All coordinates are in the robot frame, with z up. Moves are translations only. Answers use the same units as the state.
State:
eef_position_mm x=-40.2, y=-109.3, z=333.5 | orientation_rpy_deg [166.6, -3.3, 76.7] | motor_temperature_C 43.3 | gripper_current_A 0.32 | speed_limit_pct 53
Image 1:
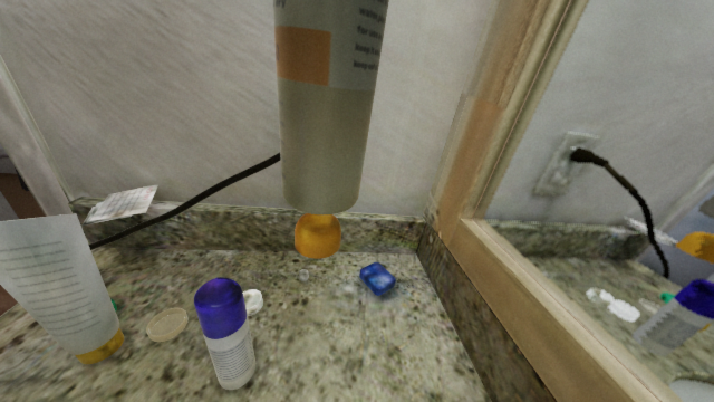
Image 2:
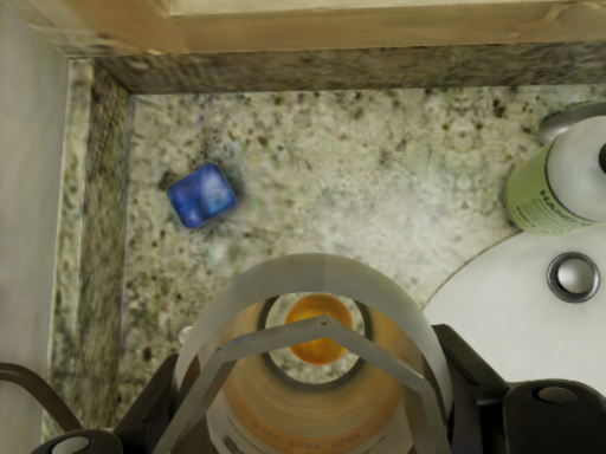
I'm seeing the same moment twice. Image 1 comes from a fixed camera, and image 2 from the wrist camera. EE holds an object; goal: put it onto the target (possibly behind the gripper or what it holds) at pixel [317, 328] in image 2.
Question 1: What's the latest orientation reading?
[166.6, -3.3, 76.7]
